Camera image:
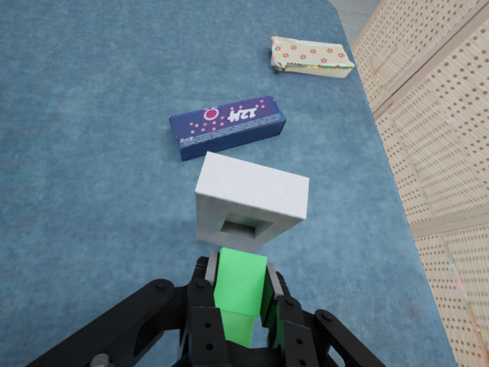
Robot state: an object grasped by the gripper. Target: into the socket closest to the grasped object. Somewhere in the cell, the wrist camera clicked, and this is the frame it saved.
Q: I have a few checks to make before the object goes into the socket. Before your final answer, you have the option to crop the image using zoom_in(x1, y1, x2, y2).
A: zoom_in(190, 200, 350, 360)
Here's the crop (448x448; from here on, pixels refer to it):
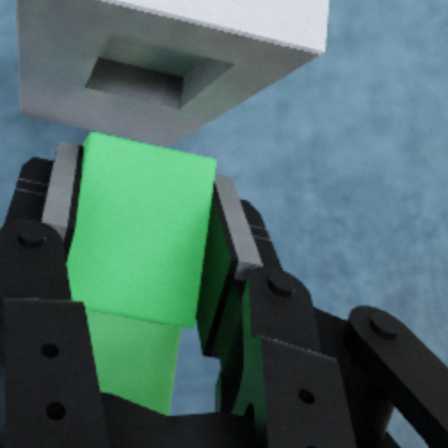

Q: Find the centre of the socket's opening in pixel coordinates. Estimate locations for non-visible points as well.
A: [149, 77]

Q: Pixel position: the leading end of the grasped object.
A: [133, 159]

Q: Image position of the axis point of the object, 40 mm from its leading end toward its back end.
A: [102, 321]

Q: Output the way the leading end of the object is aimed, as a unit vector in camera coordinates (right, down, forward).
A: [0.18, -0.88, 0.43]

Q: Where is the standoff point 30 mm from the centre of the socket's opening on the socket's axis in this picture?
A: [127, 186]

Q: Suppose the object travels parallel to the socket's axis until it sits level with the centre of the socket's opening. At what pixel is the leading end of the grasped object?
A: [148, 81]

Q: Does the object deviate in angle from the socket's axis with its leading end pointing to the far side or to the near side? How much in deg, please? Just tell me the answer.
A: 0 deg

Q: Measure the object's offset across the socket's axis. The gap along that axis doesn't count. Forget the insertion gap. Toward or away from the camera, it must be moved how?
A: Toward the camera

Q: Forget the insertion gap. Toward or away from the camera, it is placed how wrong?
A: Too far away from the camera
